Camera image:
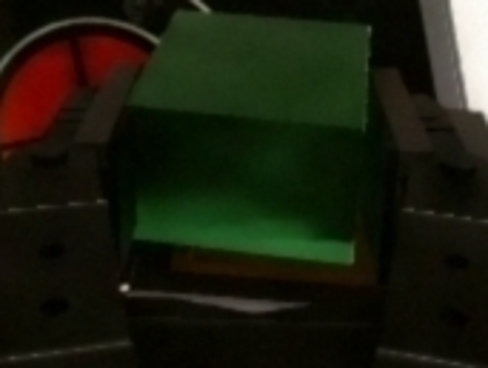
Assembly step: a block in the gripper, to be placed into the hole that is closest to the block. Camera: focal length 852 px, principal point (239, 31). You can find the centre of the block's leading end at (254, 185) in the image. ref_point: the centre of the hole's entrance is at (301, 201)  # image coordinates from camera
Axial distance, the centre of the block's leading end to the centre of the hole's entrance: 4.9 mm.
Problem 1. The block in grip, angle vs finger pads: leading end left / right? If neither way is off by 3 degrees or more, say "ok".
ok
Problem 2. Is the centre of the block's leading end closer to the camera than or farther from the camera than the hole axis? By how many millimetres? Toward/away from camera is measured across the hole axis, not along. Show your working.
Leading end at (254, 185), hole at (301, 201)
Gap along the axis ≈ 4.9 mm
Pushed straight in, it lands at (252, 207)
Its miss has a component of 12.9 px closer to the camera
Scale that way ≈ 3.04 px/mm
Offset = 12.9 / 3.04 = 4.2 mm
Final answer: closer, 4.2 mm
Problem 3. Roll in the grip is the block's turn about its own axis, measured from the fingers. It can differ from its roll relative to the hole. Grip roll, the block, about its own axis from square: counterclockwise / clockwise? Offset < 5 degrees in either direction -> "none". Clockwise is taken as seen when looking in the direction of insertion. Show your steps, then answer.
Across its leading end, its midline runs from (155, 175) to (356, 196)
Square in the fingers, that would run from (153, 182) to (355, 188)
So it's rolled about 8° clockwise
Final answer: clockwise
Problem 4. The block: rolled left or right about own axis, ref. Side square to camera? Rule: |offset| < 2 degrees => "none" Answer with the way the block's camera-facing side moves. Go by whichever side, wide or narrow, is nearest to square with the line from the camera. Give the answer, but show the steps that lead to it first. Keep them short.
Across its leading end, its midline runs from (155, 175) to (356, 196)
Square to the camera, that would run from (153, 182) to (355, 189)
So it's rolled about 7° left
Final answer: left
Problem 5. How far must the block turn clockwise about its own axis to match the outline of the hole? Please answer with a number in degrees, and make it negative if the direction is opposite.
-7
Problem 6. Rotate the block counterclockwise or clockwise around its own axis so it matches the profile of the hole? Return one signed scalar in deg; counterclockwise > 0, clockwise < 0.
7
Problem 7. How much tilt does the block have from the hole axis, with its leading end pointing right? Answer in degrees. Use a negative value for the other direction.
3
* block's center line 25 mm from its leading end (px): (258, 65)
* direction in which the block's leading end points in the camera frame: [-0.02, 0.91, 0.42]
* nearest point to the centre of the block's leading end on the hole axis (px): (304, 179)
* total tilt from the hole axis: 4 degrees
